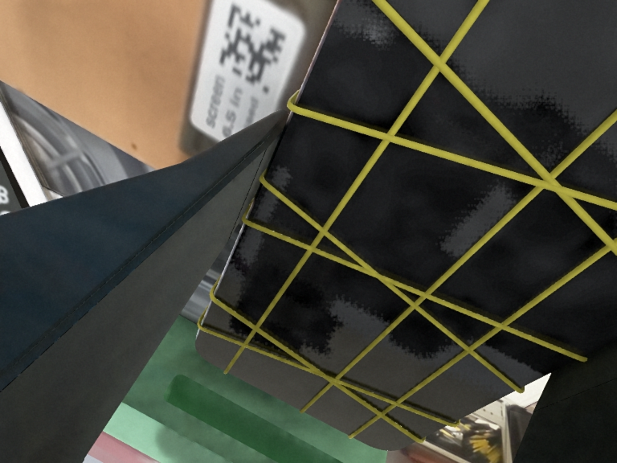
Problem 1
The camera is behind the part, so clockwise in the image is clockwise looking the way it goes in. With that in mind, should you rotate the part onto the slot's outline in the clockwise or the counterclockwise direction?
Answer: Rotate it in the clockwise direction.
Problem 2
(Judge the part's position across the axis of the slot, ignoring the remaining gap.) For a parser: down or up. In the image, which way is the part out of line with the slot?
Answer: up
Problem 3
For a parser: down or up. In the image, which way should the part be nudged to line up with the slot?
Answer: down
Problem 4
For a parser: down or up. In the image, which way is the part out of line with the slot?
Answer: up
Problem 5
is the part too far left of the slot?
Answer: no
